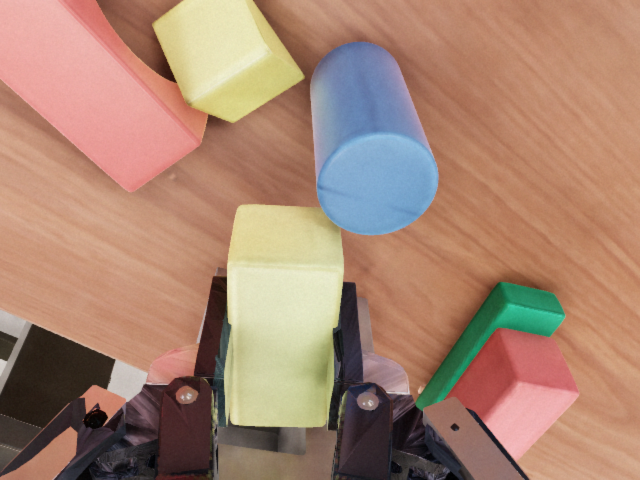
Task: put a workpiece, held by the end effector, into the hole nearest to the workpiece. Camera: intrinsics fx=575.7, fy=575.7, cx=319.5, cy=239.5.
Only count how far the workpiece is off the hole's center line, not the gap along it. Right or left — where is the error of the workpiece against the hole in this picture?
Right
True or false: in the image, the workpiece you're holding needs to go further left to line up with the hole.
True
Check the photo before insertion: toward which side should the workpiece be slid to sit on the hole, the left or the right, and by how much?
The left, 3.1 mm
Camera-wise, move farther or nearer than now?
Nearer
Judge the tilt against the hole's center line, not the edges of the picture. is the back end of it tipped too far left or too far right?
left
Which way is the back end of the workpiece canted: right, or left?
It's canted left.
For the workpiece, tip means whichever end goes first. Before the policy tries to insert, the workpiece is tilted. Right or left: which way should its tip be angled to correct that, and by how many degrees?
Left, 14 degrees
